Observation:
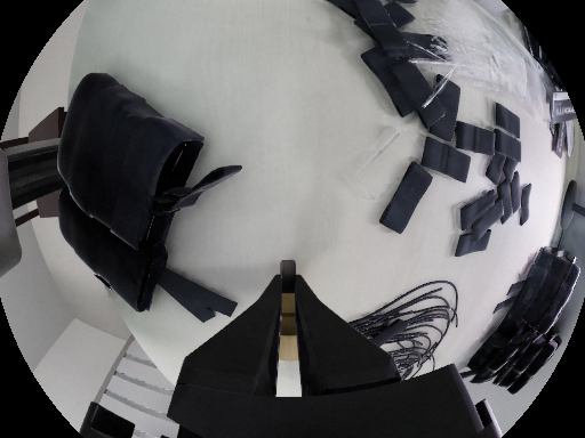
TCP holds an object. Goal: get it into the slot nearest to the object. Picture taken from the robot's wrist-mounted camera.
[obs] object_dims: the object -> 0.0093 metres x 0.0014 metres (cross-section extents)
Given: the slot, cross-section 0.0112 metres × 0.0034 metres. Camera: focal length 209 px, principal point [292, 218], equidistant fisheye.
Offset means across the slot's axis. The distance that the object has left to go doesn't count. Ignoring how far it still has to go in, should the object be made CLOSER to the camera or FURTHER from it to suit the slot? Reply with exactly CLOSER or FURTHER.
CLOSER

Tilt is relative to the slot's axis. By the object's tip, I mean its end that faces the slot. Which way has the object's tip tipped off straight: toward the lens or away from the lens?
Toward the lens, by 12°.

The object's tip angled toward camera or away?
toward
